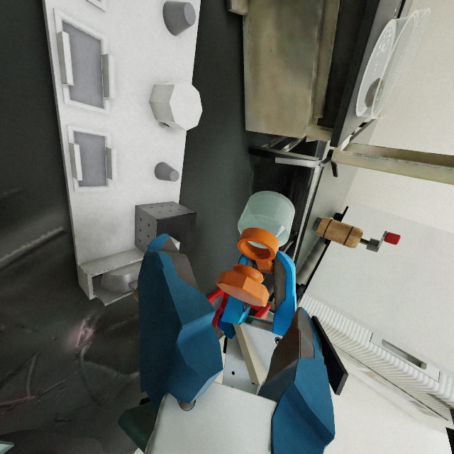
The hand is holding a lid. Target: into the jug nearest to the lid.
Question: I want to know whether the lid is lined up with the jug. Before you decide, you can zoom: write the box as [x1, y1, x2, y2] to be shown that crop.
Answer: [210, 210, 310, 310]
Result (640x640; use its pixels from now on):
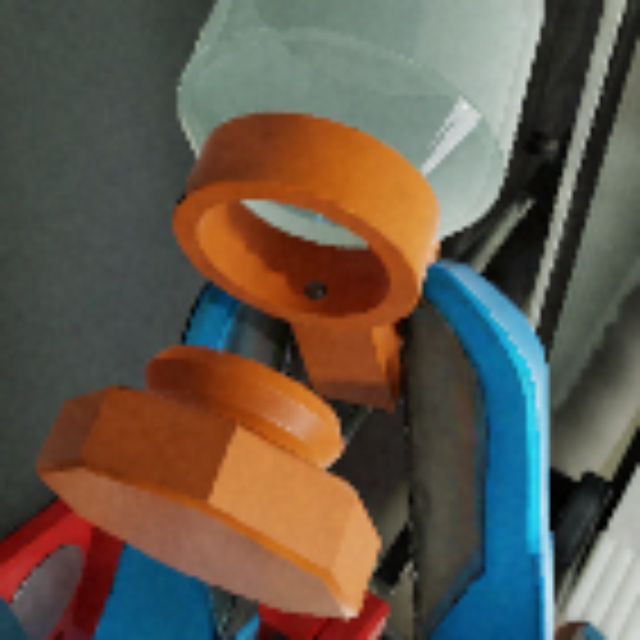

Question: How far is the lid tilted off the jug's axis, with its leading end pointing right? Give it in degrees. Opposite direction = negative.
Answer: 2

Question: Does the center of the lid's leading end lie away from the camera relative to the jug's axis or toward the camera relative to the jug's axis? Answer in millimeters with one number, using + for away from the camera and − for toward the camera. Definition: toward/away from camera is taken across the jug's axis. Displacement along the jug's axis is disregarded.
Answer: -2.0

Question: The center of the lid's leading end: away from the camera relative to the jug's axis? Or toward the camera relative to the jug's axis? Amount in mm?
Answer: 2.0 mm toward

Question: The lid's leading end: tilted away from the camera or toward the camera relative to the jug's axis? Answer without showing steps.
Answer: toward

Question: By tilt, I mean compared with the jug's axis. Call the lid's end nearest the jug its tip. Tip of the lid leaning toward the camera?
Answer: Yes

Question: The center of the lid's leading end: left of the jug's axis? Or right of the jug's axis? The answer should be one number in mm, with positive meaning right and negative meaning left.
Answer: 0.5
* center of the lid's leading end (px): (248, 392)
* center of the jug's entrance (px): (291, 260)
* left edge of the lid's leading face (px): (156, 353)
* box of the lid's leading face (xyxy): [156, 341, 343, 440]
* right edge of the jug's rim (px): (388, 296)
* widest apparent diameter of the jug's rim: 202 px
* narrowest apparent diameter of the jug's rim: 99 px
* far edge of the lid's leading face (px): (238, 419)
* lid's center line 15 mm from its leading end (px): (210, 489)
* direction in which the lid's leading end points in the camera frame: [0.40, -0.79, 0.46]
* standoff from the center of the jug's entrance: 24.3 mm
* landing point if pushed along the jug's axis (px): (296, 255)
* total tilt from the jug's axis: 6°
